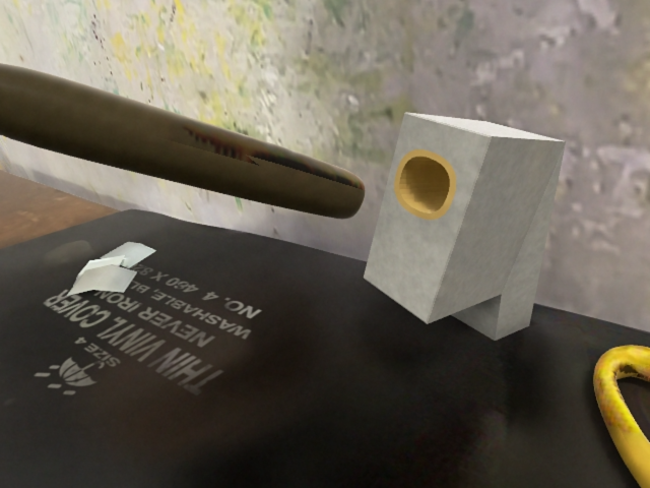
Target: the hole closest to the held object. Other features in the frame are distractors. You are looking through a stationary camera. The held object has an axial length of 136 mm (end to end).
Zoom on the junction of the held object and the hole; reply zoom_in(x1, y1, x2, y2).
zoom_in(120, 10, 490, 380)
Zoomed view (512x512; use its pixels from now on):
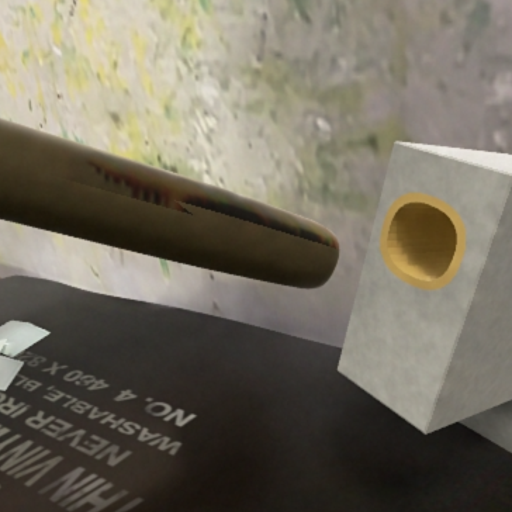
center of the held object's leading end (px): (320, 258)
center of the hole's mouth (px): (419, 241)
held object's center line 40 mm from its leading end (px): (95, 194)
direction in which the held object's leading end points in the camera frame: [0.73, 0.11, 0.68]
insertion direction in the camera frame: [0.78, -0.13, 0.62]
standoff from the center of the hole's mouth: 26.7 mm
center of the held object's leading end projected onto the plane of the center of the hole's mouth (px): (418, 250)
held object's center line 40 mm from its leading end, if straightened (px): (86, 275)
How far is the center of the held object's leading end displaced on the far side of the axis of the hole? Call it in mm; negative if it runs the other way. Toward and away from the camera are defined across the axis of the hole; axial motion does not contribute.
0.5
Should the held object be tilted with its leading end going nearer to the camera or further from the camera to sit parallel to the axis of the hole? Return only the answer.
nearer
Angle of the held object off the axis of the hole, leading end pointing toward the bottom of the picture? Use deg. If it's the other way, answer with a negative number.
14
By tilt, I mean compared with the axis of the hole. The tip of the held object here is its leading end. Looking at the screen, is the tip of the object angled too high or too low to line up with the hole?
Too low
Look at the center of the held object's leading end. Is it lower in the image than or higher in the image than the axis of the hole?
lower
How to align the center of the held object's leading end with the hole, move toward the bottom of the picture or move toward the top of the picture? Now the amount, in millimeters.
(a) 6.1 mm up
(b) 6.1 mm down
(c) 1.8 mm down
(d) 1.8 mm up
d
